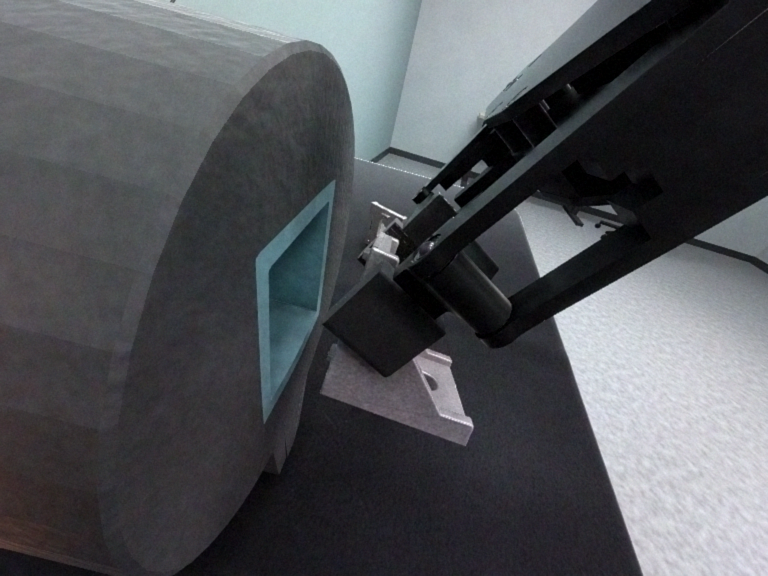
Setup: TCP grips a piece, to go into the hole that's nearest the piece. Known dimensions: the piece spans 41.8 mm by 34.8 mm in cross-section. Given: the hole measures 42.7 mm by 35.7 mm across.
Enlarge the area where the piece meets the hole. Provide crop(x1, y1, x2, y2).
crop(210, 150, 580, 520)
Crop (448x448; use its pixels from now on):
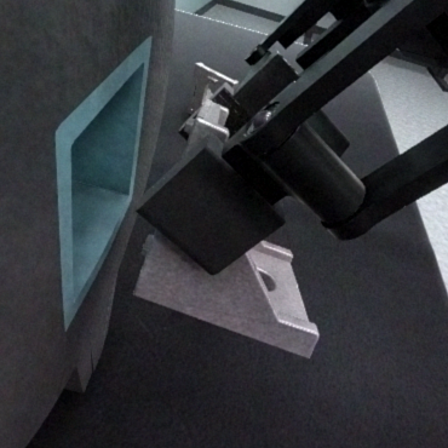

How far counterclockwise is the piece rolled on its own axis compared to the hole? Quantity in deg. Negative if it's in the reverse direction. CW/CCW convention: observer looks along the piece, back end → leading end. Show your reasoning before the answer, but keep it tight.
Across its leading end, its midline runs from [142, 247] to [188, 119]
Matched to the hole, that would run from [149, 233] to [183, 127]
So it's rolled about 20° clockwise
Answer: -20

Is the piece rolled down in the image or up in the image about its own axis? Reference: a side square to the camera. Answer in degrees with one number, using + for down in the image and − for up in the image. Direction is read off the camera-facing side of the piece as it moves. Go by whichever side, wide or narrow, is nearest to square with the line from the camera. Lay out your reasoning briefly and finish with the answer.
Across its leading end, its midline runs from [142, 247] to [188, 119]
Square to the camera, that would run from [138, 256] to [189, 119]
So it's rolled about 21° down in the image
Answer: 21

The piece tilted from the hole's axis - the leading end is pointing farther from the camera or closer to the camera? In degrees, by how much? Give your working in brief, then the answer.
If it were straight, the piece would be seen about 84° from end-on
It's seen about 87° from end-on
Its back end leans 87 - 84 = 3° farther from the camera, so its leading end points closer to the camera
Answer: 3° closer

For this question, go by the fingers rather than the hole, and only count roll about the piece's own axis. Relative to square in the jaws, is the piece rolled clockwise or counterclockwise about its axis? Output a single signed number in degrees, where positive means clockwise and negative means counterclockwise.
9

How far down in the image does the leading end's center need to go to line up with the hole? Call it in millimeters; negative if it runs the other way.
2.1

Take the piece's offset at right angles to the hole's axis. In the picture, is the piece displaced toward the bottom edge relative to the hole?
No

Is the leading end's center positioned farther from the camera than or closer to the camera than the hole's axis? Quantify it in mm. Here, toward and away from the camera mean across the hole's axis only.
7.0 mm farther

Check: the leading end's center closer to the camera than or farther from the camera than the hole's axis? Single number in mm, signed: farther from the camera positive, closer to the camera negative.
7.0
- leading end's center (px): [164, 186]
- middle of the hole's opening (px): [109, 182]
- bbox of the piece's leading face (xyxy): [139, 116, 189, 255]
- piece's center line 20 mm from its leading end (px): [243, 215]
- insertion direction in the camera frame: [-0.97, -0.26, -0.01]
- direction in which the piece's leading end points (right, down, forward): [-0.94, -0.35, -0.05]
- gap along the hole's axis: 10.8 mm
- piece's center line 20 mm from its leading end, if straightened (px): [246, 208]
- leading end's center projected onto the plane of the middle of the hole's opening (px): [119, 175]
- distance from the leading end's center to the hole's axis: 7.3 mm
